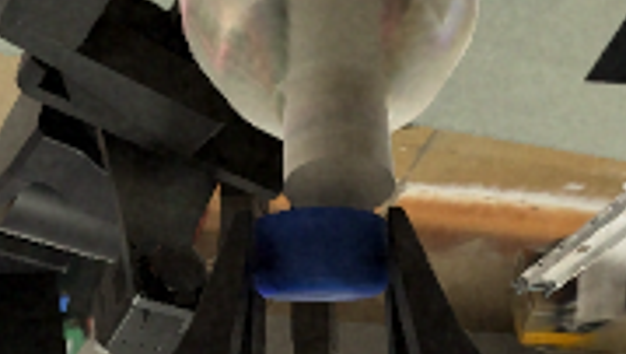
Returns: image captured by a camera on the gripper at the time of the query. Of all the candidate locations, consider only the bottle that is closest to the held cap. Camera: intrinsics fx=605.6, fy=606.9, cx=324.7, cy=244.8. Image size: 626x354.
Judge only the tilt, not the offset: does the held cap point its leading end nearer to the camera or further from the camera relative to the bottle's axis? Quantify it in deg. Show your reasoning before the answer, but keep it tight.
Leading end at (320, 224)
10 mm back along its center line: (321, 270)
If it were straight, that would be at (321, 266)
The difference has a component of 6.0 px further from the camera
At about 2.13 px/mm, that's 6.0 / 2.13 = 2.8 mm
Its back end leans asin(2.8 / 10) = 16° that way, so its leading end points nearer to the camera
Answer: 16° nearer
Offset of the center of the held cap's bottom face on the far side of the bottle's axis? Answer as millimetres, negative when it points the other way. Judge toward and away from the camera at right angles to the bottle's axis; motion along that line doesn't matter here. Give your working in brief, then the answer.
Leading end at (320, 224), bottle at (339, 189)
Gap along the axis ≈ 6.2 mm
Pushed straight on, it lands at (319, 200)
Its miss has a component of 9.7 px further from the camera
Scale that way ≈ 2.54 px/mm
Offset = 9.7 / 2.54 = 3.8 mm
Answer: 3.8
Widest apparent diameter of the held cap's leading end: 131 px
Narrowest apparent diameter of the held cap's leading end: 33 px
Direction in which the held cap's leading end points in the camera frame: [-0.03, -0.98, 0.21]
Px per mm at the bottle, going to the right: 4.7
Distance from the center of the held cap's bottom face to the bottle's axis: 5.8 mm
